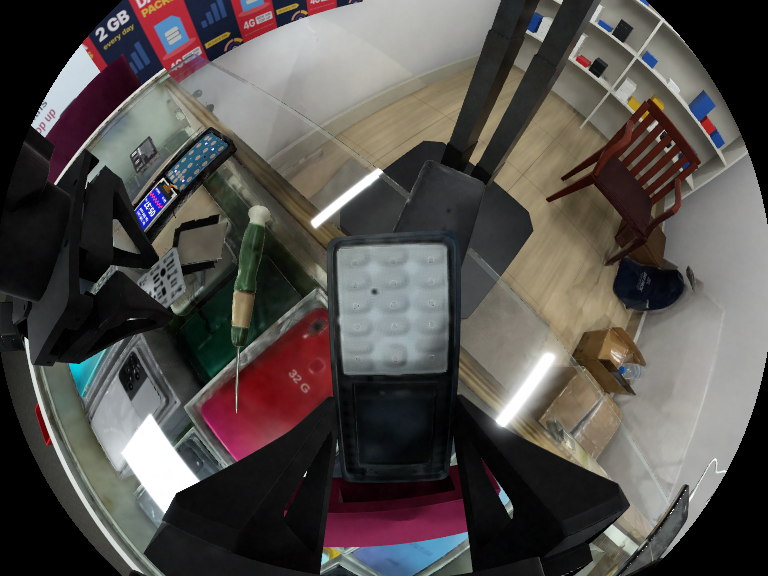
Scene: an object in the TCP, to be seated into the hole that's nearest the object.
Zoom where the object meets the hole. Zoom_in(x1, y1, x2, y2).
zoom_in(130, 116, 590, 576)
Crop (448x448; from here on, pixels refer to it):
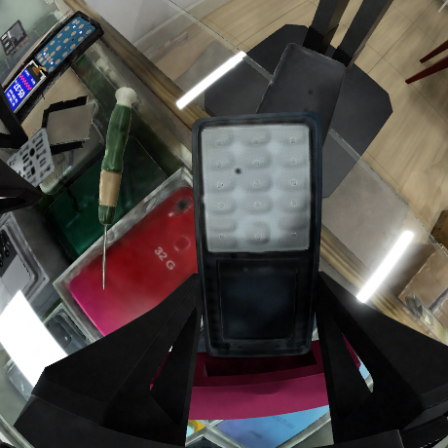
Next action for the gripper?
Tilt the object's back end 6° towards the camera, pivoting on its leading end. Twist it 6° counterclockwise, as seen from its back end. Move the object 3.6 mm towards the camera. Then push it straight in.
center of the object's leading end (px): [258, 354]
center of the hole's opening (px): [259, 365]
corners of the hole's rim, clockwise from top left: [204, 361], [311, 350], [317, 364], [203, 376]
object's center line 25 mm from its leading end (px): [257, 316]
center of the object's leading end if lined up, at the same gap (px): [259, 359]
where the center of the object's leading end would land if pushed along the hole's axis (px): [258, 360]
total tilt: 6°
